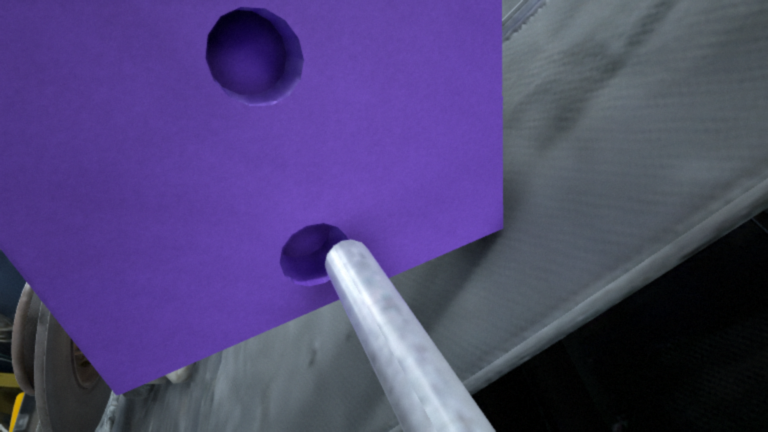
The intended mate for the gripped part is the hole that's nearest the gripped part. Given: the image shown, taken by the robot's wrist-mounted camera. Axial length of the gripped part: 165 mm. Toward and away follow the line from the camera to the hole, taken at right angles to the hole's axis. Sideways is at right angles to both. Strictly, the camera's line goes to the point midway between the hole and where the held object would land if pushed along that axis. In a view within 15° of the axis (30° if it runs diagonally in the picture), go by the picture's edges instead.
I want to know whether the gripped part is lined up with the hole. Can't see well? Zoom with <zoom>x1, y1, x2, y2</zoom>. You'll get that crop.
<zoom>240, 140, 500, 400</zoom>
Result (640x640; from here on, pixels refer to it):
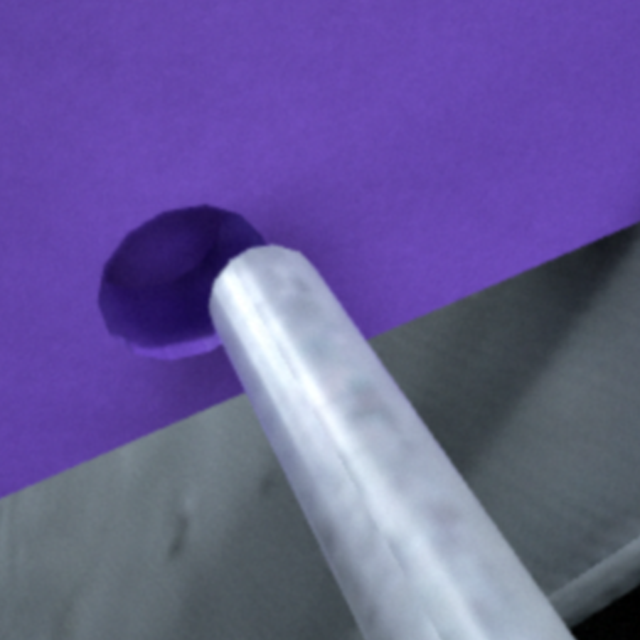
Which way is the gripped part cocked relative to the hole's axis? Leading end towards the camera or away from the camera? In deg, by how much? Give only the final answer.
Towards, 0.5 degrees
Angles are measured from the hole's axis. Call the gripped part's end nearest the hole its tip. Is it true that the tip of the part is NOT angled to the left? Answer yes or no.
yes
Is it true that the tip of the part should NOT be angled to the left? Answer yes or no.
no
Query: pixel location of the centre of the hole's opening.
[187, 284]
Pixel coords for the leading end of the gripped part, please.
[259, 287]
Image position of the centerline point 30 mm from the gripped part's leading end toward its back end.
[418, 569]
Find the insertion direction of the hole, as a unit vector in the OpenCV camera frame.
[-0.42, -0.40, 0.81]
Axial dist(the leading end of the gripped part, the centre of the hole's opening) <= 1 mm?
No
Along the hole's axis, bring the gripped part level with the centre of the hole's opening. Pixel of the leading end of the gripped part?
[235, 254]
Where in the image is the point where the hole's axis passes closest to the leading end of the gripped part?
[208, 320]
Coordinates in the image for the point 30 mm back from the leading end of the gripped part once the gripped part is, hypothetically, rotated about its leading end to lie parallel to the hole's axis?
[445, 547]
